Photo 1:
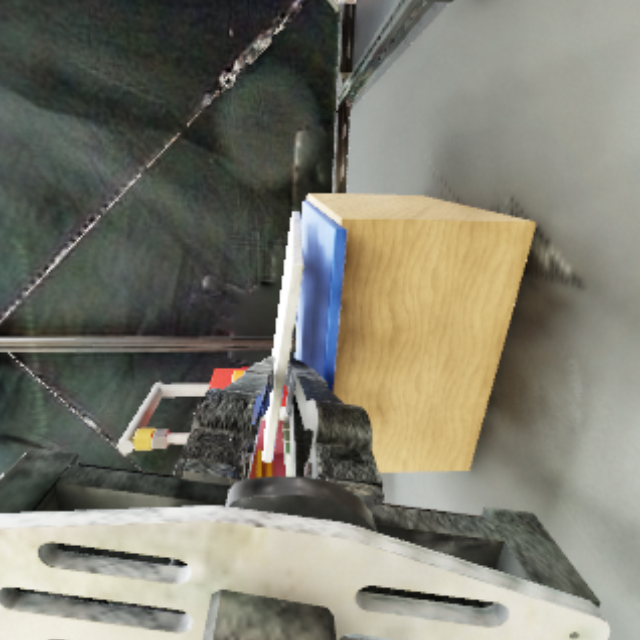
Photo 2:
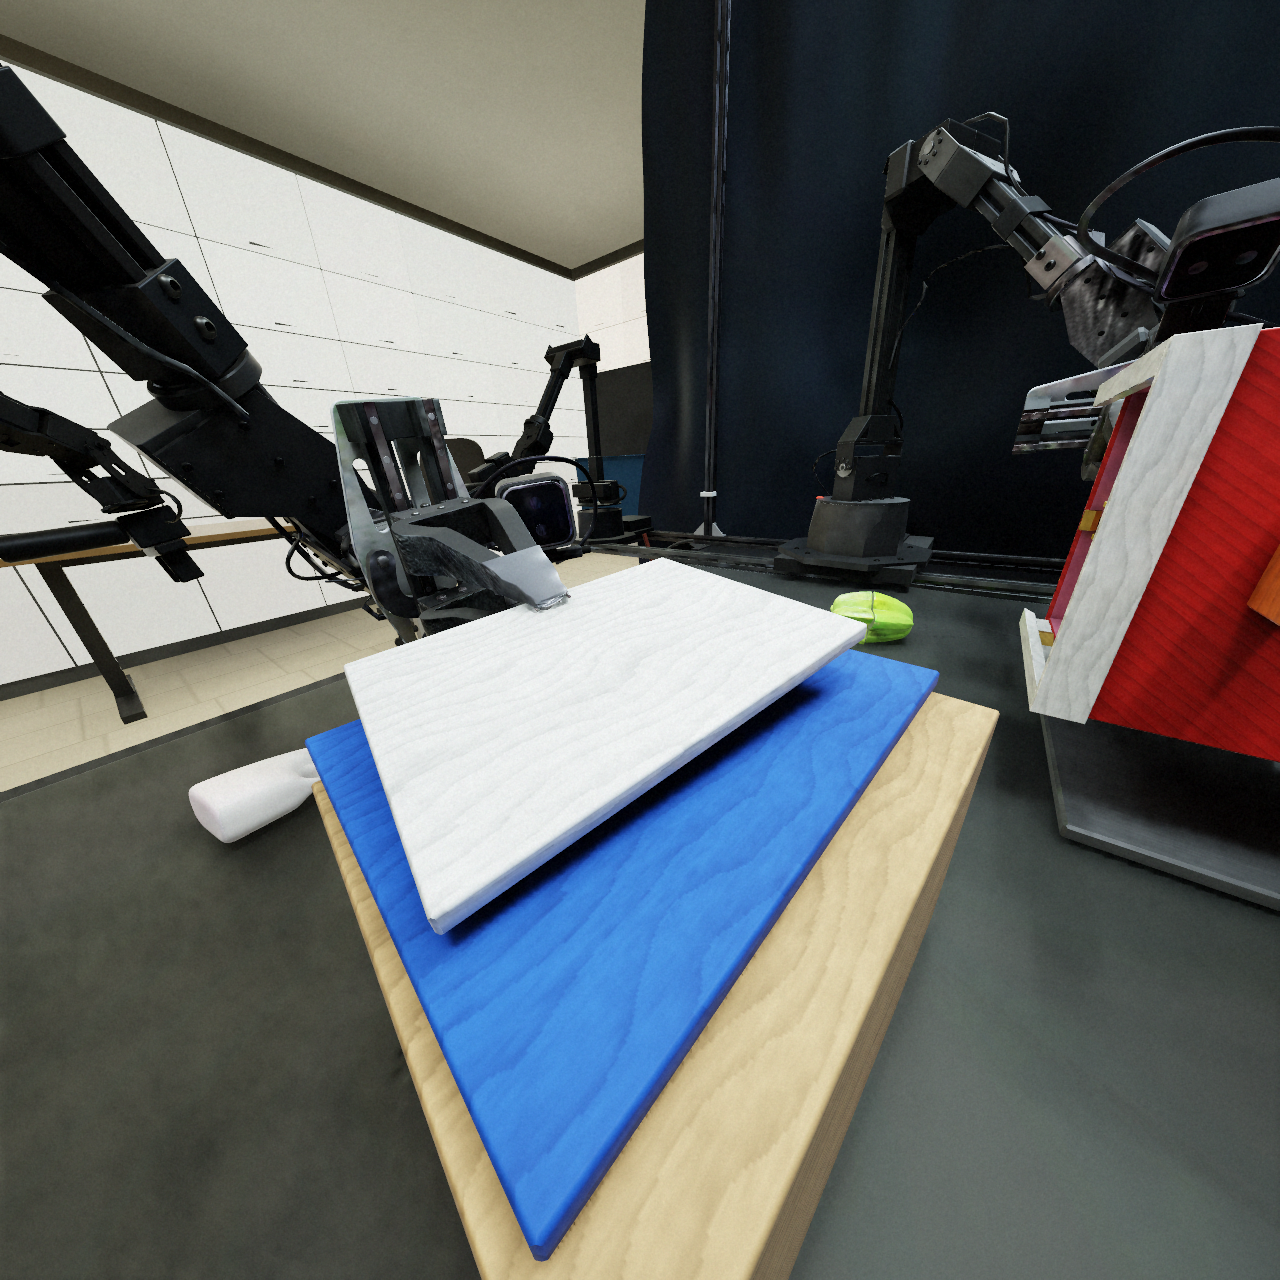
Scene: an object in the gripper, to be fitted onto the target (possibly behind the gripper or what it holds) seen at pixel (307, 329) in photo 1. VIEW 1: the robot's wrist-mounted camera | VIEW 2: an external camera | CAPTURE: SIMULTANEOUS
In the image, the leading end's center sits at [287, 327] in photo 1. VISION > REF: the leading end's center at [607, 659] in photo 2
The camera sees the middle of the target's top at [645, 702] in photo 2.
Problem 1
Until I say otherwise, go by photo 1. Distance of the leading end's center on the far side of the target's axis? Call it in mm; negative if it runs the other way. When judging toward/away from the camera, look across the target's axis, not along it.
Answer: -11.5
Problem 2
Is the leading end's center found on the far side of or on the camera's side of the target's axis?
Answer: camera's side
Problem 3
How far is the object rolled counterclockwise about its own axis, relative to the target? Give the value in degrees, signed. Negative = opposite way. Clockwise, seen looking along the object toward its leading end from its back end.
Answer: -7
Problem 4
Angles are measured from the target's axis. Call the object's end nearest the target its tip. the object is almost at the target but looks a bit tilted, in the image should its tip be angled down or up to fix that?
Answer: its tip should be angled up.
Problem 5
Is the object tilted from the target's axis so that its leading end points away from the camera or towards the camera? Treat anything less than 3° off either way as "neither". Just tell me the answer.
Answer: neither
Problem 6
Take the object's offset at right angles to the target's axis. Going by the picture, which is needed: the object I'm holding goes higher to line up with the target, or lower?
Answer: lower
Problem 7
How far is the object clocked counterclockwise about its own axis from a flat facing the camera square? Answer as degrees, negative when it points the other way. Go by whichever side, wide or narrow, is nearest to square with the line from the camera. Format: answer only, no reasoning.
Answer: -33
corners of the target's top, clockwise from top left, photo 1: [302, 199], [334, 228], [313, 507], [294, 375]
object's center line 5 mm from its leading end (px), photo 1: [280, 326]
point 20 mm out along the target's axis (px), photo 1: [278, 328]
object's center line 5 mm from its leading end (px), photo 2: [606, 646]
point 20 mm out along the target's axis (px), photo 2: [642, 646]
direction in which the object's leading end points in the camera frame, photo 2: [0.07, 0.87, 0.50]
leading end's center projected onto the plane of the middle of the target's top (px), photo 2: [611, 699]
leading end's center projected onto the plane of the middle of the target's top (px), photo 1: [309, 327]
